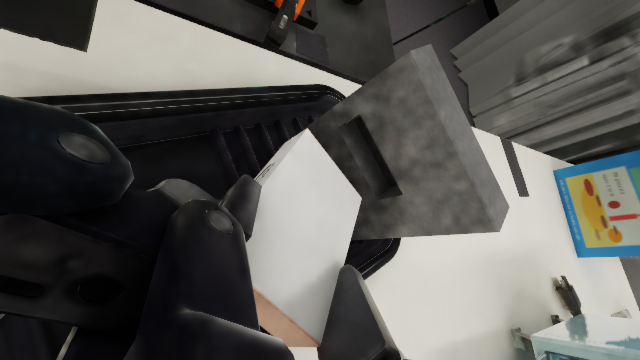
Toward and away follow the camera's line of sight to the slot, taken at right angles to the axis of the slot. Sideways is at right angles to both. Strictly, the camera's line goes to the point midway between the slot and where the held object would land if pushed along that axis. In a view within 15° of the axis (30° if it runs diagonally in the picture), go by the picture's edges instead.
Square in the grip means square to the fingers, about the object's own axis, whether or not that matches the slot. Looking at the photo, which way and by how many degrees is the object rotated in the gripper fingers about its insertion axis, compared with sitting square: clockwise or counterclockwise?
clockwise, 6°
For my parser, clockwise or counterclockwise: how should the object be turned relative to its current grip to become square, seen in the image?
counterclockwise
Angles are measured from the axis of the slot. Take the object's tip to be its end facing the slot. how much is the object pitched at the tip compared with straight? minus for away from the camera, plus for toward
-15°
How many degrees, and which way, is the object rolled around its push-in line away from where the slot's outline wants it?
2° clockwise.
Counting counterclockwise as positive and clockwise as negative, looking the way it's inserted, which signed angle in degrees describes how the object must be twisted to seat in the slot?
2°
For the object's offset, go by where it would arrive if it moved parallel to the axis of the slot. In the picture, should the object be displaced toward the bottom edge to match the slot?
Yes
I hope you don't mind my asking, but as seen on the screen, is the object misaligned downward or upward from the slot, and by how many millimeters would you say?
Upward, 9.2 mm
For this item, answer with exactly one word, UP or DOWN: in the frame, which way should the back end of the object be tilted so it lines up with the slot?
UP
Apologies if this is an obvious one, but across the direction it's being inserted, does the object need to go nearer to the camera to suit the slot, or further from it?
nearer
